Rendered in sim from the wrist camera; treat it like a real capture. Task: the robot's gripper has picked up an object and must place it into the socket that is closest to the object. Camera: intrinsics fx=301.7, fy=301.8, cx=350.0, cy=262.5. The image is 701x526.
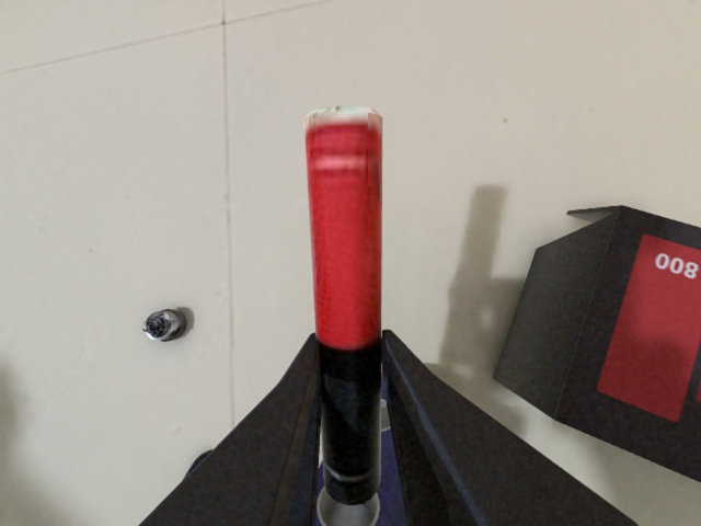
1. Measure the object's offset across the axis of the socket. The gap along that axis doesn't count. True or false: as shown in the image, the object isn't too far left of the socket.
True
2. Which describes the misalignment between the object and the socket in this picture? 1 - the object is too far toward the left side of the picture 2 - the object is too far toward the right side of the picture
2
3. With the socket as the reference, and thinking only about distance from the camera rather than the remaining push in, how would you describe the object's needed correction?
Further from the camera
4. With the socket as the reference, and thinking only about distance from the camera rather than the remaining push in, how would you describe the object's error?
Closer to the camera than the target
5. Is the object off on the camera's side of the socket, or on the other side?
the camera's side
